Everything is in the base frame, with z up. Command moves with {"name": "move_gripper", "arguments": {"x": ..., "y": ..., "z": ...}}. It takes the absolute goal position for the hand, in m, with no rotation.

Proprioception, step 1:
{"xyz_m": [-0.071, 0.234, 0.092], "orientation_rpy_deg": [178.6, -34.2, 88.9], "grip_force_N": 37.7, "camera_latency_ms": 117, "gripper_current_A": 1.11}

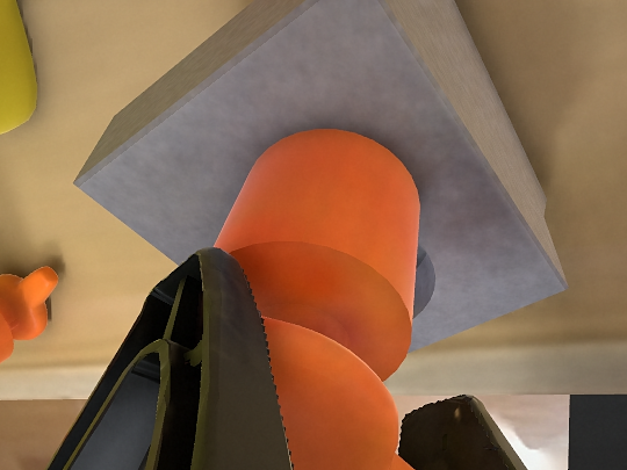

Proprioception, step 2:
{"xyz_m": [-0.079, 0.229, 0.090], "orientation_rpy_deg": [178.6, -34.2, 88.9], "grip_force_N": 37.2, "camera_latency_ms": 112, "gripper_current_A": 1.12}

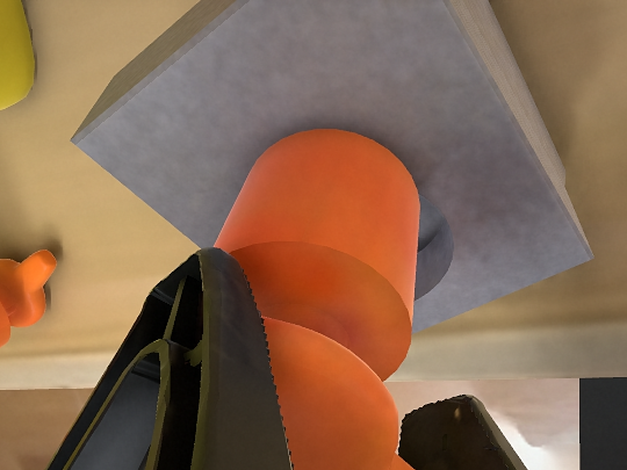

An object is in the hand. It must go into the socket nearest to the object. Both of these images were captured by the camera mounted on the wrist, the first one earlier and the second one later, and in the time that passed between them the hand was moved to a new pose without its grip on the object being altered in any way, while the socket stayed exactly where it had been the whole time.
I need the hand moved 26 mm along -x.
{"name": "move_gripper", "arguments": {"x": -0.105, "y": 0.229, "z": 0.090}}
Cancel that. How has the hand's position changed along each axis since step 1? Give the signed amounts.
[-0.008, -0.005, -0.002]
